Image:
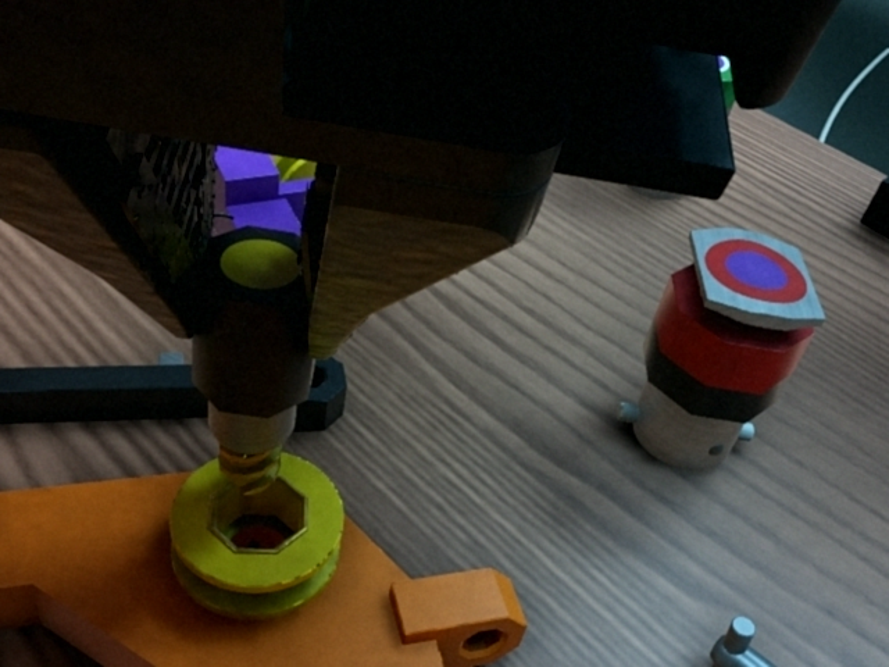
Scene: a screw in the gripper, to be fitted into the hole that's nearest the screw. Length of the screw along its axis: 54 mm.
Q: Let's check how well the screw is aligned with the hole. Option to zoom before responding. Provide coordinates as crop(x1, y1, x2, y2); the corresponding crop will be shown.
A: crop(70, 250, 440, 620)
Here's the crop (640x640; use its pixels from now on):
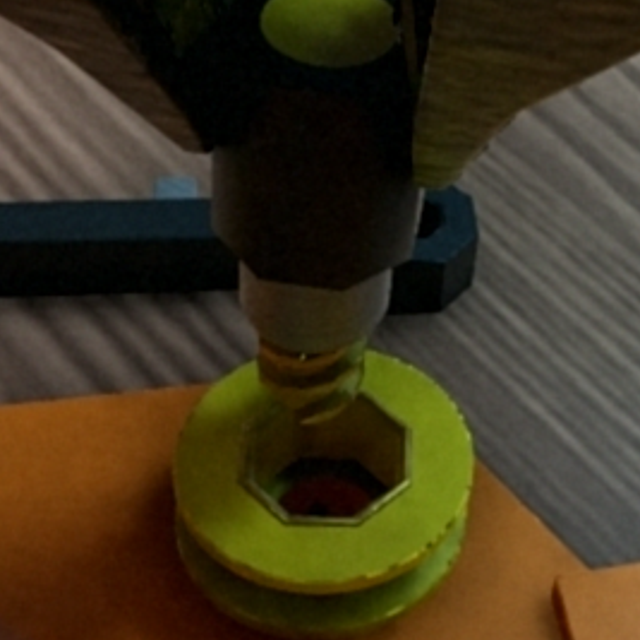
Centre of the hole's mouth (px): (326,452)
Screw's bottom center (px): (309,387)
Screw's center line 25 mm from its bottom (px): (318,235)
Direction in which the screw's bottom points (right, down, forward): [-0.17, 0.74, 0.65]
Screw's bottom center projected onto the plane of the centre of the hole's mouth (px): (308,410)

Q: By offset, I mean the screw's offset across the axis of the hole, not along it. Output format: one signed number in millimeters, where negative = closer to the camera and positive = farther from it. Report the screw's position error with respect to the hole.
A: 6

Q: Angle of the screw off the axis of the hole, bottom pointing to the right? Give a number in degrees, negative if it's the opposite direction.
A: -0.8

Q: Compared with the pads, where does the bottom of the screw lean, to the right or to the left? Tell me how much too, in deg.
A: 0.0 deg
